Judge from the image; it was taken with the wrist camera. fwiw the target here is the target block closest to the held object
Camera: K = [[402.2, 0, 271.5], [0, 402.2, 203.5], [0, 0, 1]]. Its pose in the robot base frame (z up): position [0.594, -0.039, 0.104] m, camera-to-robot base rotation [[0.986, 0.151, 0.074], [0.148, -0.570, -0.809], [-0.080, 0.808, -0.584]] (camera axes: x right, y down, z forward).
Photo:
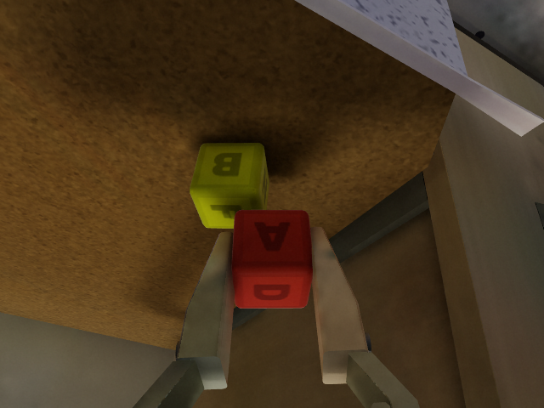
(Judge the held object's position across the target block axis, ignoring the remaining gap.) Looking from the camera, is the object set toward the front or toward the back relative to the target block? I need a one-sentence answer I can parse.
It is set toward the front.
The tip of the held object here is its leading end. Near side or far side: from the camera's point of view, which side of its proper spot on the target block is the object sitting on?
Near side
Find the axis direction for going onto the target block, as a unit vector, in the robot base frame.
[0.00, 0.00, -1.00]
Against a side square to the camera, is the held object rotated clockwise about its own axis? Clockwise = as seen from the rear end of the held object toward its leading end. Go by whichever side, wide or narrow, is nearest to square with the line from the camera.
Yes
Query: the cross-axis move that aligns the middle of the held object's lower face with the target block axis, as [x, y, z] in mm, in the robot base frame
[-22.1, -3.9, 0.0]
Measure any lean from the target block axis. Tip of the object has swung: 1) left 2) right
1
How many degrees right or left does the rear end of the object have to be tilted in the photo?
5° left.
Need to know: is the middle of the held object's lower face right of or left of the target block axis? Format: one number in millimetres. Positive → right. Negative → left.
+22.2
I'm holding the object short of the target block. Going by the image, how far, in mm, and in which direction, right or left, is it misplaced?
22.2 mm, right
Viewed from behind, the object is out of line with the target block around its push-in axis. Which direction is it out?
Clockwise
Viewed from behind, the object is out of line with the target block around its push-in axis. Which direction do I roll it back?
Counterclockwise
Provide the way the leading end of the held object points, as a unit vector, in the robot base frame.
[-0.08, -0.11, -0.99]
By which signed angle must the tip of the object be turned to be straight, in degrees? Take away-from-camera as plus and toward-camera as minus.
-6°
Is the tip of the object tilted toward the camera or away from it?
away
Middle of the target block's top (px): (228, 212)
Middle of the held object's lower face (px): (270, 229)
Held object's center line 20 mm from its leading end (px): (271, 264)
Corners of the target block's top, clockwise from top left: (189, 193), (255, 193), (263, 230), (204, 229)
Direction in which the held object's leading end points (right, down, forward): [-0.02, -0.75, 0.66]
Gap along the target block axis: 8.7 mm
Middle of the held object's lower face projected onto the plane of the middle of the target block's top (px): (272, 215)
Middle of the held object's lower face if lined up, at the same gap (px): (225, 227)
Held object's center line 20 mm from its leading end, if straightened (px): (267, 266)
